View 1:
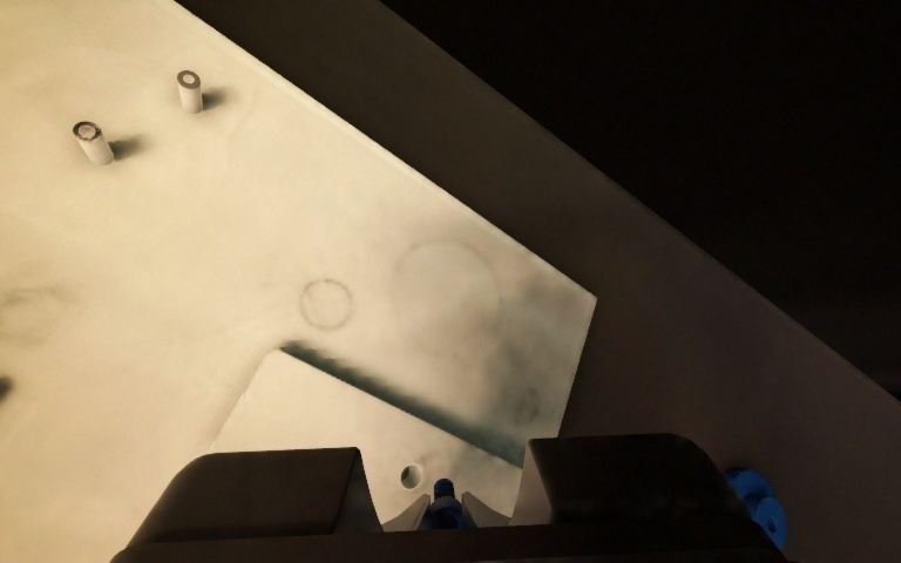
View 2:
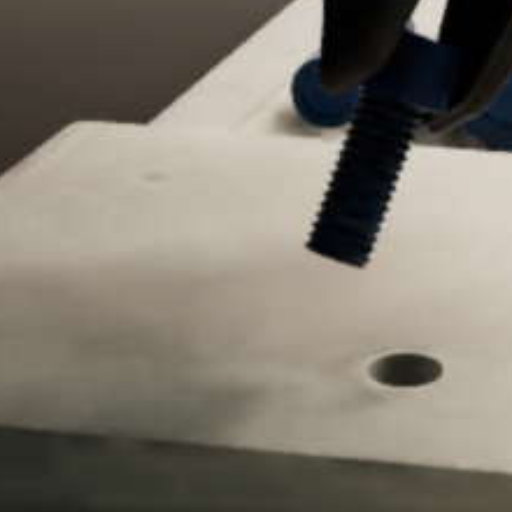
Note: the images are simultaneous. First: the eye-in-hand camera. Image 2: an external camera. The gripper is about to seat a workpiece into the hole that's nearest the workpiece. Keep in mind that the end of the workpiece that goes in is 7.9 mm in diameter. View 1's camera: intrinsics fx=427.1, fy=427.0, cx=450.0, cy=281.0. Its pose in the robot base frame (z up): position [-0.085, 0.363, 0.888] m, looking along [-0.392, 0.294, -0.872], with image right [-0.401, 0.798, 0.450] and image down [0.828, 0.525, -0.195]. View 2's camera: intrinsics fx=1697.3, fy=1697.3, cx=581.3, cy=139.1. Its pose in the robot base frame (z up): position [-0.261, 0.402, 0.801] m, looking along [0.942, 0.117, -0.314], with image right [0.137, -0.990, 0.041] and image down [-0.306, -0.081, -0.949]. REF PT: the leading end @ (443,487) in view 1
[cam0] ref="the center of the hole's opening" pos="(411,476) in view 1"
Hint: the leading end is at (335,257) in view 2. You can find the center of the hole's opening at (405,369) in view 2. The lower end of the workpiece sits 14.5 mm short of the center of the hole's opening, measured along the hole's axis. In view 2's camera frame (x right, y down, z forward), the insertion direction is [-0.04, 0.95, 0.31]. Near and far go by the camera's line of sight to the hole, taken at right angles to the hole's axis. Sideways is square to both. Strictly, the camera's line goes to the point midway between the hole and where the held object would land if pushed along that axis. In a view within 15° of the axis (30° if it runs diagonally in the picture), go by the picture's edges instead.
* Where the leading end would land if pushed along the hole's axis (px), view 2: (336,369)
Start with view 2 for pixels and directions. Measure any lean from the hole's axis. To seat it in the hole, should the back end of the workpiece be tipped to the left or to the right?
left
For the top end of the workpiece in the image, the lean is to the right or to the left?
right
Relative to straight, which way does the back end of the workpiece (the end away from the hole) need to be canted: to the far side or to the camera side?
Camera side
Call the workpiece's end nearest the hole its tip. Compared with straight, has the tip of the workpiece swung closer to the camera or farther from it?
closer
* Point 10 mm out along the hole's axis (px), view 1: (420,482)
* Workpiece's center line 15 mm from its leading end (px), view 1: (445,506)
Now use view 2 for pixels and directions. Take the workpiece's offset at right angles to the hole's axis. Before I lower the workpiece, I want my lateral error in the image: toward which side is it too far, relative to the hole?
The left.
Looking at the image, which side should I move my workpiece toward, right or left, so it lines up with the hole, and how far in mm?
Right, 8.2 mm
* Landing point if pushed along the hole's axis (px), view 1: (428,480)
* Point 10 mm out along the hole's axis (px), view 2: (405,292)
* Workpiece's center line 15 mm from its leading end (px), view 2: (379,137)
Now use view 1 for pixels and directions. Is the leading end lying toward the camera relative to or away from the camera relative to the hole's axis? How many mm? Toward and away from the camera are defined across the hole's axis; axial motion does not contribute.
8.0 mm away
